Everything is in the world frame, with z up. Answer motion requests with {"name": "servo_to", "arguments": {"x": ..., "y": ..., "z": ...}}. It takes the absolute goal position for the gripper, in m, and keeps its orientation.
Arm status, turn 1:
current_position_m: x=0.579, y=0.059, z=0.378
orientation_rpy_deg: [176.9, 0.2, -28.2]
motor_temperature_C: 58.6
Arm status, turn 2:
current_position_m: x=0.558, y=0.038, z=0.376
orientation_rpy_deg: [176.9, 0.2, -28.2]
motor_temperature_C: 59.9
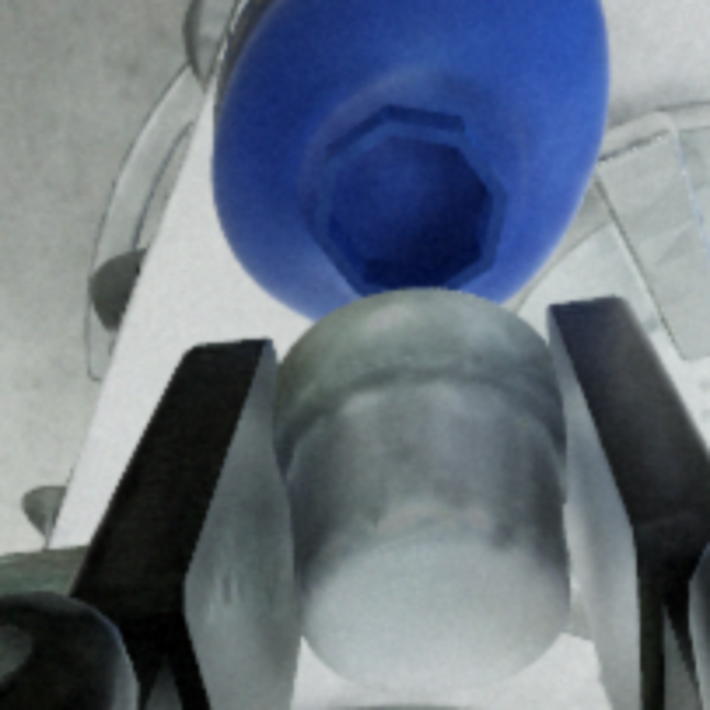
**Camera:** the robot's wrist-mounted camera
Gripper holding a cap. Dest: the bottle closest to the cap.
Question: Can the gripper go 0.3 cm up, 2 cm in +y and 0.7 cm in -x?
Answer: {"name": "servo_to", "arguments": {"x": 0.551, "y": 0.058, "z": 0.379}}
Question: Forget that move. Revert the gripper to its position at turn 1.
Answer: {"name": "servo_to", "arguments": {"x": 0.579, "y": 0.059, "z": 0.378}}
